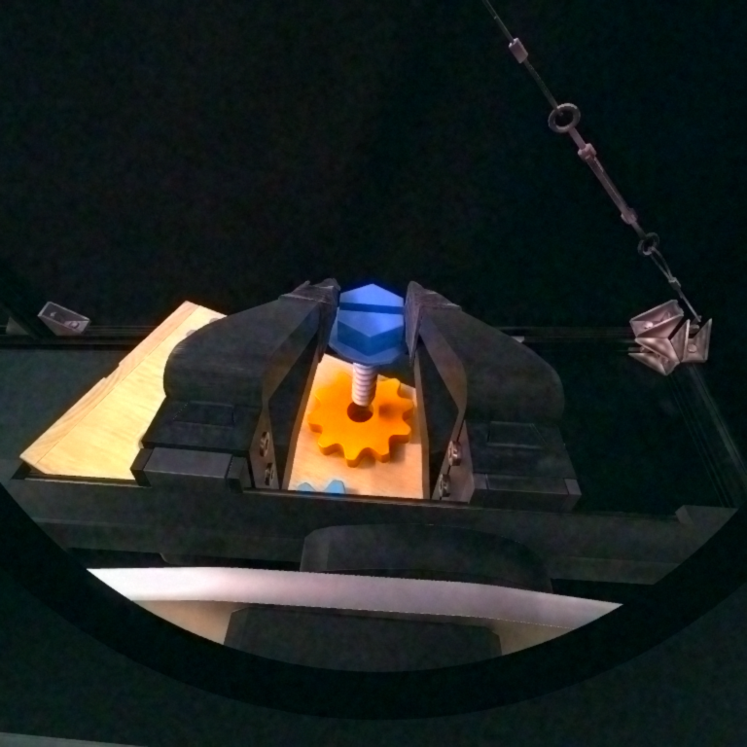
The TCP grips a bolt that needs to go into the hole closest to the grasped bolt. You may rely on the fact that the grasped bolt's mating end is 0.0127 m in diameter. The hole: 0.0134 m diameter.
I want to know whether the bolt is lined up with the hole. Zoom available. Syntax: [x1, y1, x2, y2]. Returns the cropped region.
[280, 310, 410, 440]
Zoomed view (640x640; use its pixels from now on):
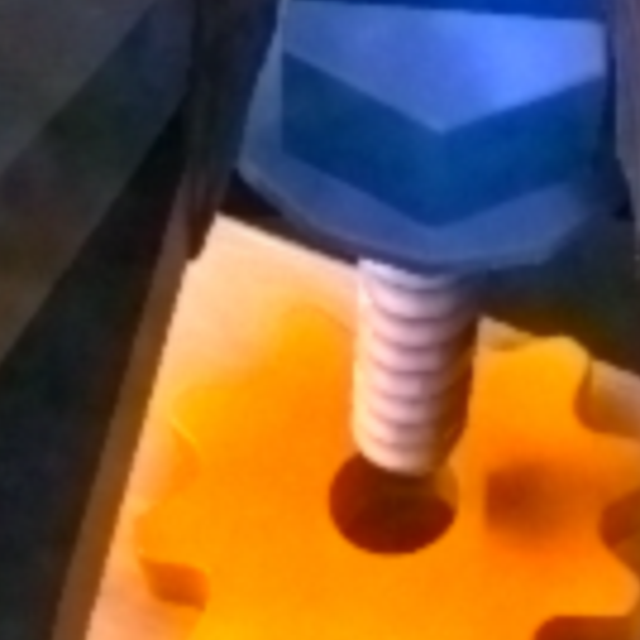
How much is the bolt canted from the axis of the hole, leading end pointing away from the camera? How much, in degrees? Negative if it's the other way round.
+1.0
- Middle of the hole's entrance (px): (394, 496)
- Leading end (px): (409, 426)
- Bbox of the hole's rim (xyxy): [328, 440, 460, 554]
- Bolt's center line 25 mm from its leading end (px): (423, 269)
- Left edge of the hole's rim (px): (328, 506)
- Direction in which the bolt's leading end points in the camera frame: [-0.07, 0.59, 0.80]
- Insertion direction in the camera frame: [0.05, 0.59, 0.80]
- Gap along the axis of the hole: 0.012 m
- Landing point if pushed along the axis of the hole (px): (417, 493)
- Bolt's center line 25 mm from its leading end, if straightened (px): (388, 269)
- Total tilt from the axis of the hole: 7.0°
